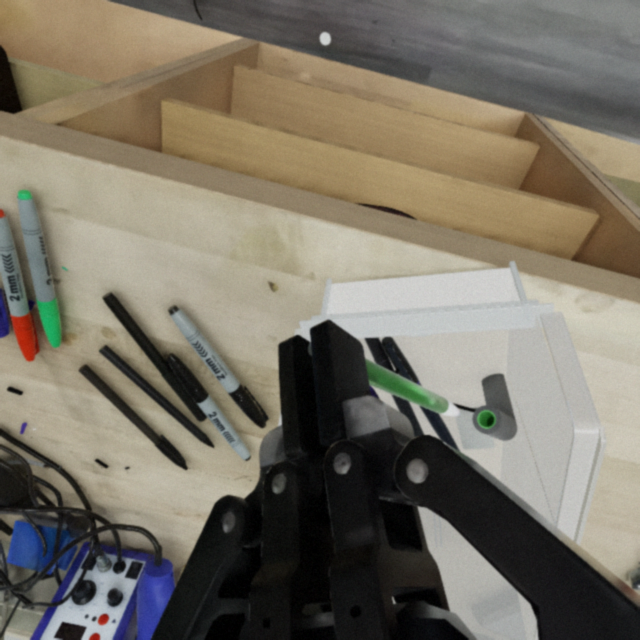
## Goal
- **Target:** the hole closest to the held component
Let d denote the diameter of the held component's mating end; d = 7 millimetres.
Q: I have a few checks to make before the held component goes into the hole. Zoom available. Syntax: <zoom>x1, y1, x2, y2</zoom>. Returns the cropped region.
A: <zoom>420, 370, 520, 470</zoom>
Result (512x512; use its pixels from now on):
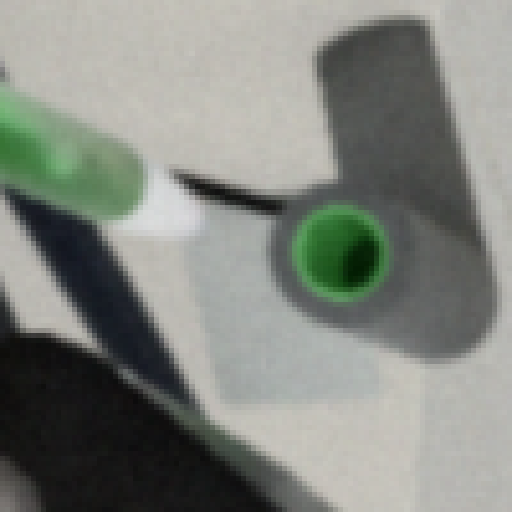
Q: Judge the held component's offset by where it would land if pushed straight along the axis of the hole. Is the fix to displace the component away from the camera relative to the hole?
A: No
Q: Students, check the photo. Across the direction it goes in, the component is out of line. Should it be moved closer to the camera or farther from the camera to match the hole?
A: Closer
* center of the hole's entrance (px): (340, 252)
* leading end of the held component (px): (202, 224)
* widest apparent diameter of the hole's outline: 81 px
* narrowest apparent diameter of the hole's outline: 77 px
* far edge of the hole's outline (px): (303, 236)
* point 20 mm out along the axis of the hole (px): (287, 227)
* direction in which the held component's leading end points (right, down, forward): [0.55, 0.30, 0.78]
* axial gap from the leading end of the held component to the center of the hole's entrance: 16.6 mm
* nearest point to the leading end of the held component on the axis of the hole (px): (296, 232)
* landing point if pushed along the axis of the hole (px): (249, 245)
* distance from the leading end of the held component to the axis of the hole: 10.4 mm
